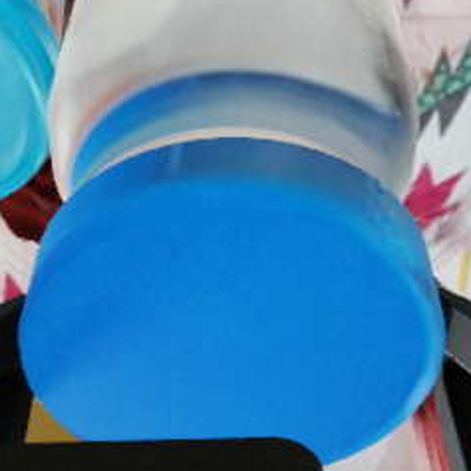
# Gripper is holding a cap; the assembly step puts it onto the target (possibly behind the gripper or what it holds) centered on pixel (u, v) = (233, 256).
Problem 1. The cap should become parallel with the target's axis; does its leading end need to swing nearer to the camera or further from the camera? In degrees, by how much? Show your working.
If it were straight, the cap would be seen about 50° from end-on
It's seen about 47° from end-on
Its rear end leans 50 - 47 = 3° nearer to the camera, so its leading end points further from the camera
Answer: Nearer, 3 deg
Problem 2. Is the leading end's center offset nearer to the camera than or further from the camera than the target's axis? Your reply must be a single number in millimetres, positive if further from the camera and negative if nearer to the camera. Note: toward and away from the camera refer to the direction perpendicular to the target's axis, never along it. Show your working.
Leading end at (235, 292), target at (233, 256)
Gap along the axis ≈ 14.8 mm
Pushed straight on, it lands at (235, 238)
Its miss has a component of 18.0 px nearer to the camera
Scale that way ≈ 3.2 px/mm
Offset = 18.0 / 3.2 = 5.6 mm
Answer: -5.6
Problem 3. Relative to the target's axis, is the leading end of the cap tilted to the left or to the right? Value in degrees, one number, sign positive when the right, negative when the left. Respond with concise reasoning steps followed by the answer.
Leading end at (235, 292)
10 mm back along its center line: (234, 331)
If it were straight, that would be at (234, 333)
The difference has a component of 0.2 px to the right
At about 5.26 px/mm, that's 0.2 / 5.26 = 0.0 mm
Its rear end leans asin(0.0 / 10) = 0° that way
Answer: 0
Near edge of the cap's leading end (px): (237, 136)
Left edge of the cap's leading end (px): (36, 291)
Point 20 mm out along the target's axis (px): (231, 331)
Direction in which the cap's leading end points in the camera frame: [-0.03, -0.62, 0.79]
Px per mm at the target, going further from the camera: 3.1
